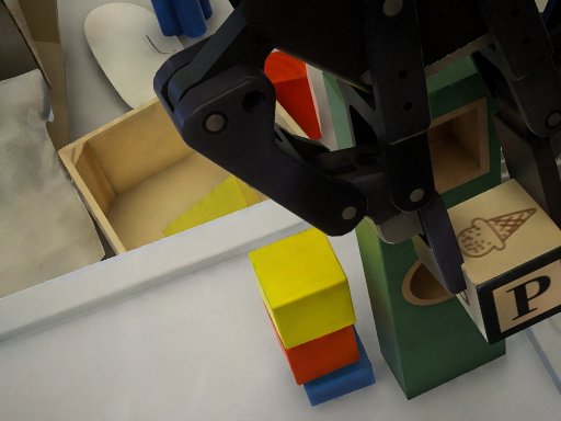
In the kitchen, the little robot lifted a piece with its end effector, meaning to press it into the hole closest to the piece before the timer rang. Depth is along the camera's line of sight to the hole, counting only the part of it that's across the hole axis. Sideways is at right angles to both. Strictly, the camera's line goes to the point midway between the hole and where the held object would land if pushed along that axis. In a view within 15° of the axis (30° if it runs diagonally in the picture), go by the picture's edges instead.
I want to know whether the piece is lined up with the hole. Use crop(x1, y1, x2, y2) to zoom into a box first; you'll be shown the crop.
crop(221, 40, 561, 380)
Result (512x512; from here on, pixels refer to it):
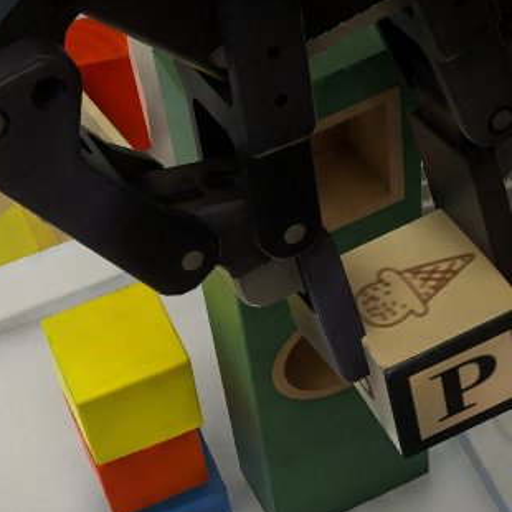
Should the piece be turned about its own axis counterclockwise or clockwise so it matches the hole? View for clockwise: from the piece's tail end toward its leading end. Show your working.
Across its leading end, its midline runs from (322, 312) to (452, 251)
Matched to the hole, that would run from (321, 310) to (452, 253)
So it's rolled about 3° counterclockwise
Answer: Clockwise
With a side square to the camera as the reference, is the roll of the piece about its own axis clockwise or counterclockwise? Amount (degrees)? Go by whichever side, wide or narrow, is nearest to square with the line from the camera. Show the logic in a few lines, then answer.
Across its leading end, its midline runs from (322, 312) to (452, 251)
Square to the camera, that would run from (327, 323) to (447, 239)
So it's rolled about 16° clockwise
Answer: 16 degrees clockwise
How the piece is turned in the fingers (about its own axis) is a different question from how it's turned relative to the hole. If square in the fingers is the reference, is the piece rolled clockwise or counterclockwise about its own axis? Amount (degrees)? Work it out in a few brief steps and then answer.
Across its leading end, its midline runs from (322, 312) to (452, 251)
Square in the fingers, that would run from (322, 313) to (452, 249)
So it's rolled about 2° clockwise
Answer: 2 degrees clockwise
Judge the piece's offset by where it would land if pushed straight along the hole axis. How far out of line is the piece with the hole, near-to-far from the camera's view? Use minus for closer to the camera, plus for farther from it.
+2.4 mm
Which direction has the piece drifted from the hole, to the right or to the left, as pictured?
It has drifted to the left.
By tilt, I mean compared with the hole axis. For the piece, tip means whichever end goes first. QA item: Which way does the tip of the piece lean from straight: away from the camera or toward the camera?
The tip leans 6° away from the camera.
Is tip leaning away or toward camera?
away
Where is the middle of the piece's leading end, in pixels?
(387, 281)
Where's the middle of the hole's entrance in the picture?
(322, 179)
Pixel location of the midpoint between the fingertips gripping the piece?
(412, 309)
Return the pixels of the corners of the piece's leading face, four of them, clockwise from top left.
(310, 266), (445, 203), (459, 295), (332, 355)
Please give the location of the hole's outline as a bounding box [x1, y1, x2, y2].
[249, 101, 390, 252]
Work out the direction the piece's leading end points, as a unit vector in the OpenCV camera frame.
[-0.33, -0.63, 0.70]
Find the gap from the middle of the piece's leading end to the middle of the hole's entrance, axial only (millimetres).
28.6
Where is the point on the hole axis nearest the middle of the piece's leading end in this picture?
(389, 272)
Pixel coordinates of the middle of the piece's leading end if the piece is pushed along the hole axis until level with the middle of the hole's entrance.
(320, 189)
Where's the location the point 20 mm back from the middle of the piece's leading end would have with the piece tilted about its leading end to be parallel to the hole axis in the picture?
(438, 352)
